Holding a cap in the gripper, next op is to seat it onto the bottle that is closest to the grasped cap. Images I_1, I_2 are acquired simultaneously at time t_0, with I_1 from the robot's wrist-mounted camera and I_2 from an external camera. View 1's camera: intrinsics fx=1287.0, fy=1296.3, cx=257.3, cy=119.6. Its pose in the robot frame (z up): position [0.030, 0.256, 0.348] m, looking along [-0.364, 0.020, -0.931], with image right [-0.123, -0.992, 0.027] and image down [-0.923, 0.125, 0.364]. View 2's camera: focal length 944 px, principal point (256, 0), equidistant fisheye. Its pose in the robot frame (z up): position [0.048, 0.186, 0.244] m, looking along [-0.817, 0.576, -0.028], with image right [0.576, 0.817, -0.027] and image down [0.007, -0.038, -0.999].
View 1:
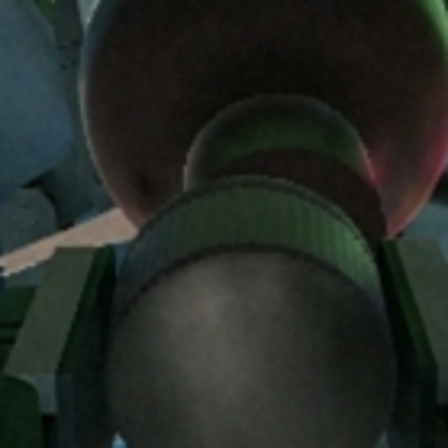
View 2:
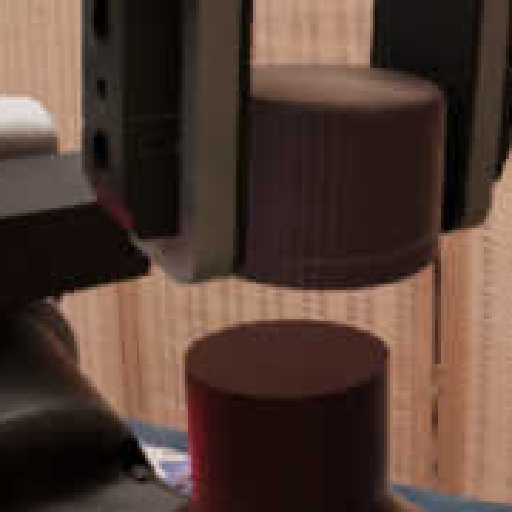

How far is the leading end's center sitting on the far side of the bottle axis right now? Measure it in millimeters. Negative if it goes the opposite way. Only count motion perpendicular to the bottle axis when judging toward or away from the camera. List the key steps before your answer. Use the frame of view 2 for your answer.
View 2: leading end at (315, 248), bottle at (286, 353)
View 1: leading end at (248, 299), bottle at (284, 242)
Let g be the gap along the axis, d the offset away from view 2's camera, and s the offset to the right in view 2
s ≈ 4.2 mm
In view 2 it looks 14.2 mm out along the axis: 0.92 g + 0.39 d - 0.01 s = 14.2
In view 1 it looks -5.2 mm across the axis (right is positive): -0.59 d - 0.81 s = -5.2
Solving: g = 14.2 mm, d = 3.0 mm
So: 3.0
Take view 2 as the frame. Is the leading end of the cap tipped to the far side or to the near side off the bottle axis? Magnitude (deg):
Far side, 4 degrees
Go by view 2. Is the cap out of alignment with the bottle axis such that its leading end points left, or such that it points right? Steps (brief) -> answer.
Leading end at (315, 248)
20 mm back along its center line: (321, 103)
If it were straight, that would be at (313, 101)
The difference has a component of 8.4 px right
At about 7.69 px/mm, that's 8.4 / 7.69 = 1.1 mm
Its back end leans asin(1.1 / 20) = 3° that way, so its leading end points left
So: Left
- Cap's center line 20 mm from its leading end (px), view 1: (250, 375)
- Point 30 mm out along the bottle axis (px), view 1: (296, 364)
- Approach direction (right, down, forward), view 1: [-0.03, -0.36, 0.93]
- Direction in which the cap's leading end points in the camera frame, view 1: [-0.01, -0.28, 0.96]
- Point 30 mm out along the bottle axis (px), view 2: (281, 137)
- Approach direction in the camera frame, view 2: [0.03, 1.00, 0.03]
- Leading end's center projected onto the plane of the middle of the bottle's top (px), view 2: (317, 344)
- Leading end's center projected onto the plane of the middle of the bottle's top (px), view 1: (246, 246)
